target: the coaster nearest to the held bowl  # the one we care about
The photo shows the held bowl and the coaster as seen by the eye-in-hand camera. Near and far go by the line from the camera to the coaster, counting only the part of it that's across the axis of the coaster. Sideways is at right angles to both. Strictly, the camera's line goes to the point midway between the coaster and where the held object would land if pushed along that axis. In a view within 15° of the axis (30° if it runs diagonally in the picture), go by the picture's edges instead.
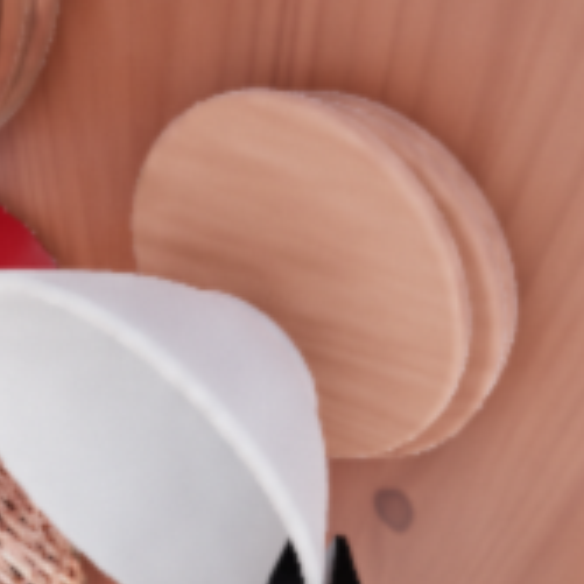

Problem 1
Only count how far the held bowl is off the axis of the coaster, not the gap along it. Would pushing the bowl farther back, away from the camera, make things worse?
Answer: Yes
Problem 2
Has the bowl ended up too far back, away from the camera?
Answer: Yes
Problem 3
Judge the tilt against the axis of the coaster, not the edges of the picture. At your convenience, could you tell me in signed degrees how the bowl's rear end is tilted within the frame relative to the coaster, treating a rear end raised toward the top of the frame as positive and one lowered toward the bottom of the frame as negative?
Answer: -3.0°
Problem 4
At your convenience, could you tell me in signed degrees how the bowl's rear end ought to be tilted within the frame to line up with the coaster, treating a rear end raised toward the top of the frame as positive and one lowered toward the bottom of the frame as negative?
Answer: +3.0°
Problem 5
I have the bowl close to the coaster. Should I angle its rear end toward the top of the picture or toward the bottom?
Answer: Top
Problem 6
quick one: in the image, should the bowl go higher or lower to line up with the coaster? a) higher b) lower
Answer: a
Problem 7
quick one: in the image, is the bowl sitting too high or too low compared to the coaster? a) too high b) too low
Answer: b
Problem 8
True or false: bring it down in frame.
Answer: False
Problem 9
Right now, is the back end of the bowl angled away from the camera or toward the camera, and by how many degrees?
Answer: Away from the camera, 3.5 degrees
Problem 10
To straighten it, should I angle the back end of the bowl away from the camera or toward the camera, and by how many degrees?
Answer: Toward the camera, 3.5 degrees
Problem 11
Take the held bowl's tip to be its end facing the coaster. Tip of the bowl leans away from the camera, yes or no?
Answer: No
